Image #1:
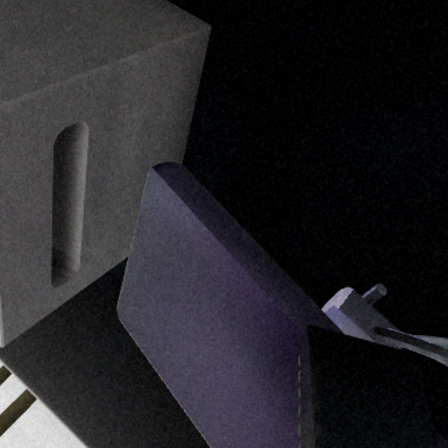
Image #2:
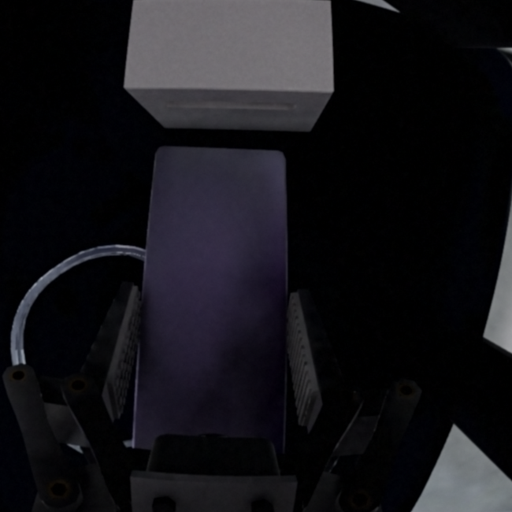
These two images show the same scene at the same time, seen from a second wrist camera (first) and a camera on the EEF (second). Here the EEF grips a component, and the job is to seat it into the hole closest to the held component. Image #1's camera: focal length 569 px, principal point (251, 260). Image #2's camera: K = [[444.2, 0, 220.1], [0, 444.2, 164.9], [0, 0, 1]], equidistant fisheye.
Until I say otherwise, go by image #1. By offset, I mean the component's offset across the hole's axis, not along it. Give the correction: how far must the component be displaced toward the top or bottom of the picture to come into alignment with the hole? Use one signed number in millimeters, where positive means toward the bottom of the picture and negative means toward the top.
+6 mm
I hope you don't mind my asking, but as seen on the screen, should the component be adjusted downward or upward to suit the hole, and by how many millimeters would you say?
Downward, 6 mm
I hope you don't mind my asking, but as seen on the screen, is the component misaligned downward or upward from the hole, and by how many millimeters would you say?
Upward, 6 mm
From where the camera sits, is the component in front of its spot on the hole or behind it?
behind
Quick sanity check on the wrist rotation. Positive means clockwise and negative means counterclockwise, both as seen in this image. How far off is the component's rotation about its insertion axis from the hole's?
5.4°
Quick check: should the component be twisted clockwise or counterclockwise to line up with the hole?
counterclockwise
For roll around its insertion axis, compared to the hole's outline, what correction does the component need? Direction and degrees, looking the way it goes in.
Counterclockwise 5.4°
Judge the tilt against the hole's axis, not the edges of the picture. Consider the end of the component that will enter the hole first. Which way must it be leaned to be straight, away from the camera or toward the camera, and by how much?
Toward the camera, 13.2°
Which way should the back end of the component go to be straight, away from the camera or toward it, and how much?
Away from the camera, 13.2 degrees.
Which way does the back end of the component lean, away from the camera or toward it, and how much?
Toward the camera, 13.2 degrees.
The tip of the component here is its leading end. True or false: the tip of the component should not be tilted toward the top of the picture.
True
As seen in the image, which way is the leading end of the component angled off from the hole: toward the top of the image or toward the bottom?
top
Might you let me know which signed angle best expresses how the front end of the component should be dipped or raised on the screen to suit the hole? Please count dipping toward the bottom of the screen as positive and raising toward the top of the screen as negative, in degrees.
+13.2°
